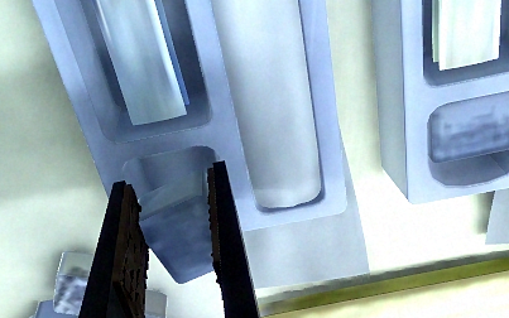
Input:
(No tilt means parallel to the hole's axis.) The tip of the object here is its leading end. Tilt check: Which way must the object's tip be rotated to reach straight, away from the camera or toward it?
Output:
The tip must be rotated 3° toward the camera.
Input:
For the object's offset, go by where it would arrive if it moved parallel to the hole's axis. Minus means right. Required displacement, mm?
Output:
5.2 mm
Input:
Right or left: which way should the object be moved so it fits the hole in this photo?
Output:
left
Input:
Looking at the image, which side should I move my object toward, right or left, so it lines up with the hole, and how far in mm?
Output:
Left, 5.2 mm
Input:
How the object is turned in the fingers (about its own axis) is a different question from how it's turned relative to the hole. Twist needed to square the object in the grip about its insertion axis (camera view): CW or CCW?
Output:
CW
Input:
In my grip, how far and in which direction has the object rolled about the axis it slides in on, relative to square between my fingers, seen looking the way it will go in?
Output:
16° counterclockwise
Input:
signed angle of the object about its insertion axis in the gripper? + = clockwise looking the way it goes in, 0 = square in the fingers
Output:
-16°
